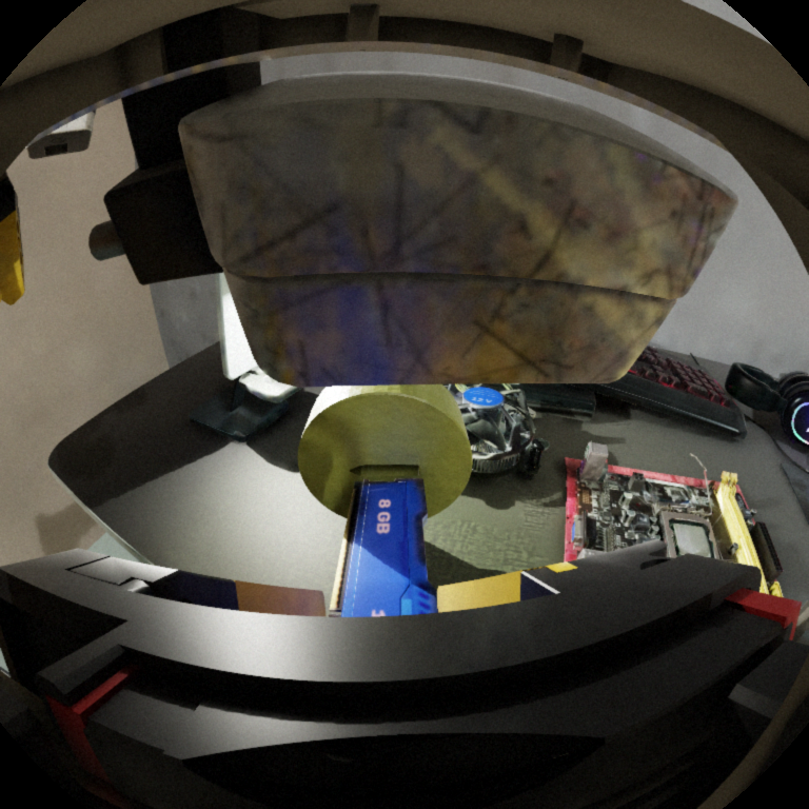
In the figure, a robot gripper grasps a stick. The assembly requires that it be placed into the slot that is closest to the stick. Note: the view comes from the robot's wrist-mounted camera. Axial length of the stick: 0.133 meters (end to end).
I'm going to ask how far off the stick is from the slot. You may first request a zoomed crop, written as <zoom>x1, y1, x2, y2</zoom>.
<zoom>260, 450, 510, 700</zoom>
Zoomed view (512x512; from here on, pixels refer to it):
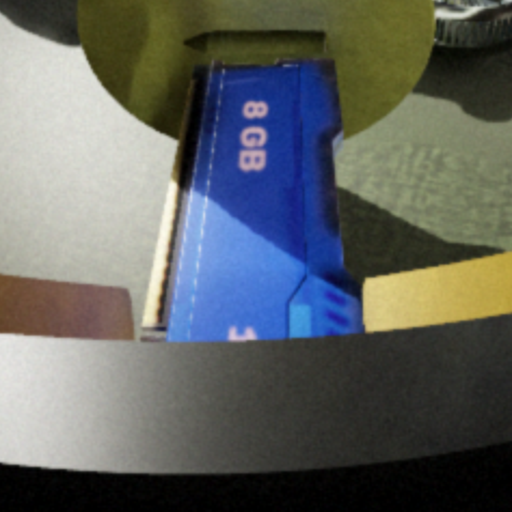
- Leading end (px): [263, 67]
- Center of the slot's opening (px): [255, 42]
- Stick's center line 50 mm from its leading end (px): [256, 211]
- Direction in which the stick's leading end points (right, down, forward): [-0.01, -0.33, 0.95]
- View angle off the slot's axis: 41°

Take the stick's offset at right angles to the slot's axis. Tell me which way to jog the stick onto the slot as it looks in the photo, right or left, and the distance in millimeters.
Left, 2.1 millimeters

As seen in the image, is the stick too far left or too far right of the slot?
Too far right

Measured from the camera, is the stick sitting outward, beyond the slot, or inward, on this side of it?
Outward

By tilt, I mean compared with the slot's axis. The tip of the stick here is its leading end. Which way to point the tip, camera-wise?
Toward the camera.

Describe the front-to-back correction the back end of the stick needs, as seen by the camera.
Leaning away from the camera
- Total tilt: 12°
